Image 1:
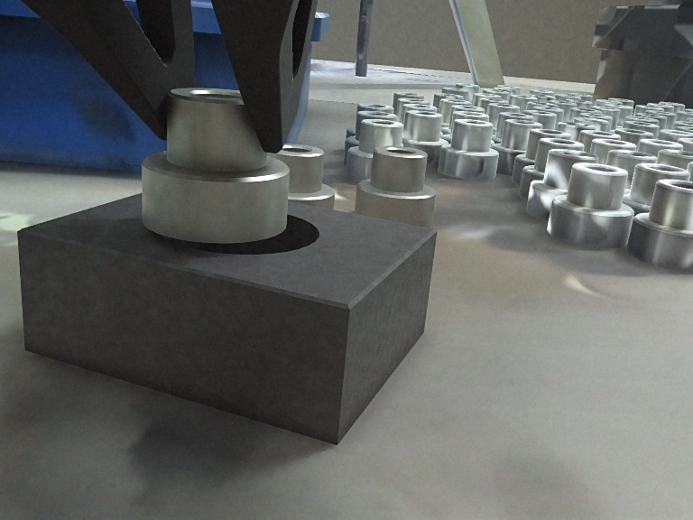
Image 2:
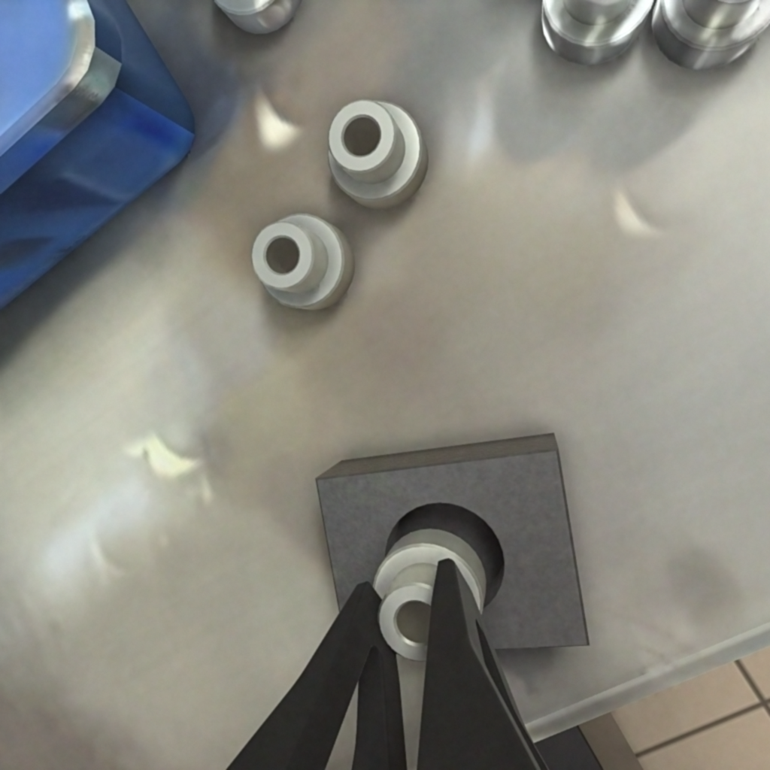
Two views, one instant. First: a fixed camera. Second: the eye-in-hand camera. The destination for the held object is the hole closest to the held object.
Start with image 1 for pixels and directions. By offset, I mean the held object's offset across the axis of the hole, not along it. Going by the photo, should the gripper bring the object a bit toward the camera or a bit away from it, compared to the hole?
A bit away from the camera, 2.0 mm.

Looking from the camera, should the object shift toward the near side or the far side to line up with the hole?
Far side

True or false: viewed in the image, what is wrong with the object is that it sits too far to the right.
False

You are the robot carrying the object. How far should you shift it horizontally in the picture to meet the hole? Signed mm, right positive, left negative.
+5.0 mm
